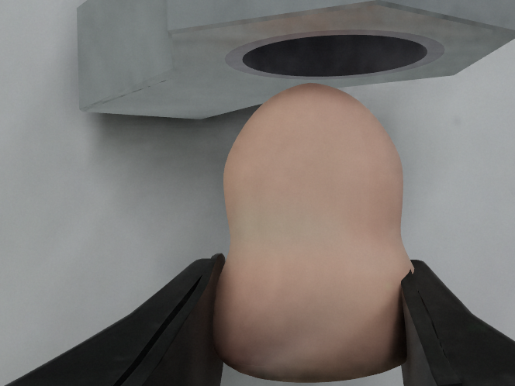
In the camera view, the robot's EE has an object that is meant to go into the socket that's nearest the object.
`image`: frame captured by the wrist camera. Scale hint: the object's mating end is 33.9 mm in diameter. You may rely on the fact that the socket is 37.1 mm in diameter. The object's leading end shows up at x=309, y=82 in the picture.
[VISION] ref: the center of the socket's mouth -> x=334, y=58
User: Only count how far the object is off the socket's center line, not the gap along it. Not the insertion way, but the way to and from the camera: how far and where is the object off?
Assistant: 7 mm too close to the camera
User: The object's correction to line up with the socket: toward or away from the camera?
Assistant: Away
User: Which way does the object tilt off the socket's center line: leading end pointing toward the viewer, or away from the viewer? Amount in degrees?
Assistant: Away, 0.5°
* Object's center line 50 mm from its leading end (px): x=321, y=344
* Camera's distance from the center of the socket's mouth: 15.4 cm
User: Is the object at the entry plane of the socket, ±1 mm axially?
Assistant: No
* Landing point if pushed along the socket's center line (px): x=308, y=51
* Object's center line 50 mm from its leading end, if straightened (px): x=320, y=344
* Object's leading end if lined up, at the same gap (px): x=336, y=87
